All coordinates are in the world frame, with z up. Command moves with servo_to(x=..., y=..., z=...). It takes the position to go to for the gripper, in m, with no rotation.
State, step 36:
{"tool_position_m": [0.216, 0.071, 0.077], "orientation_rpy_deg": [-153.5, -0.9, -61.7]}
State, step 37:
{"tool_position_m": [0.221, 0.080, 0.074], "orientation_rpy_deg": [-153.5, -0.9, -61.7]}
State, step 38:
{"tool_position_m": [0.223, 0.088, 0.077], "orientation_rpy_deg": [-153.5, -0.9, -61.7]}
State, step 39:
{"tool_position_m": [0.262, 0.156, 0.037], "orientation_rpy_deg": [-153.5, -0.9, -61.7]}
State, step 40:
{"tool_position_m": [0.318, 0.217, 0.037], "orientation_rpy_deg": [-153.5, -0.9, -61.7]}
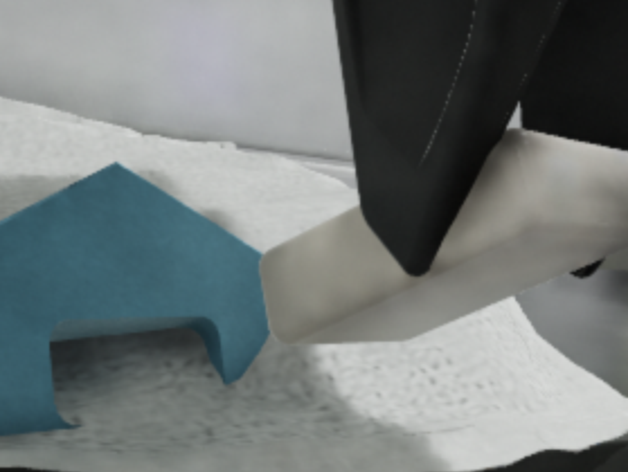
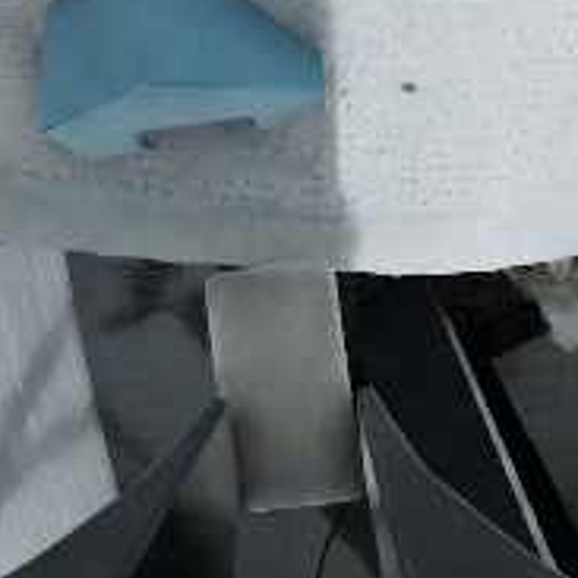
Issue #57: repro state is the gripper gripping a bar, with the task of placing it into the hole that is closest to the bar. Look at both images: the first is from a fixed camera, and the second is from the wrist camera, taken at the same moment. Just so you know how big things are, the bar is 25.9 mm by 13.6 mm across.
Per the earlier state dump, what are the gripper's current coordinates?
[0.318, 0.217, 0.037]
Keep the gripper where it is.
servo_to(x=0.318, y=0.217, z=0.037)
